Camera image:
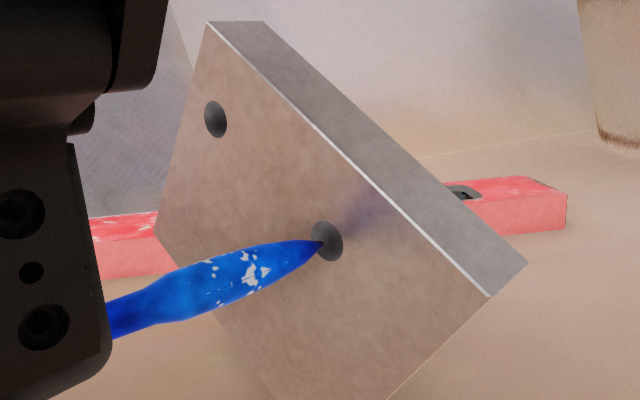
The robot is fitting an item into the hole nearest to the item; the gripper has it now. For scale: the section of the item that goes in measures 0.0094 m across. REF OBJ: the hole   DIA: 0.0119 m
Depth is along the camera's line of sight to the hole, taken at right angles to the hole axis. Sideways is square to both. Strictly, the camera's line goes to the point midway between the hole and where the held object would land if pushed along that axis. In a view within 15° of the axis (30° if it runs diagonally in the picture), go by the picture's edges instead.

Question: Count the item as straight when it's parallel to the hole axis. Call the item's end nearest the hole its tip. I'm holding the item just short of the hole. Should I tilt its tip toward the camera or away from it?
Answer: Toward the camera.

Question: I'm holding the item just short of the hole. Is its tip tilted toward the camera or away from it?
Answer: Away from the camera.

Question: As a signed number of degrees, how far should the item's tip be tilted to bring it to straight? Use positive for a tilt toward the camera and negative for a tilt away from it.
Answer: +3°

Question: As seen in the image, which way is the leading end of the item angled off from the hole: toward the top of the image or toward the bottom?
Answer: bottom

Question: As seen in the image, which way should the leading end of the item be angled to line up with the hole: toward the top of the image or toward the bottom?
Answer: top

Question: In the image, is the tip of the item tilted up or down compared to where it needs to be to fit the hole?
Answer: down
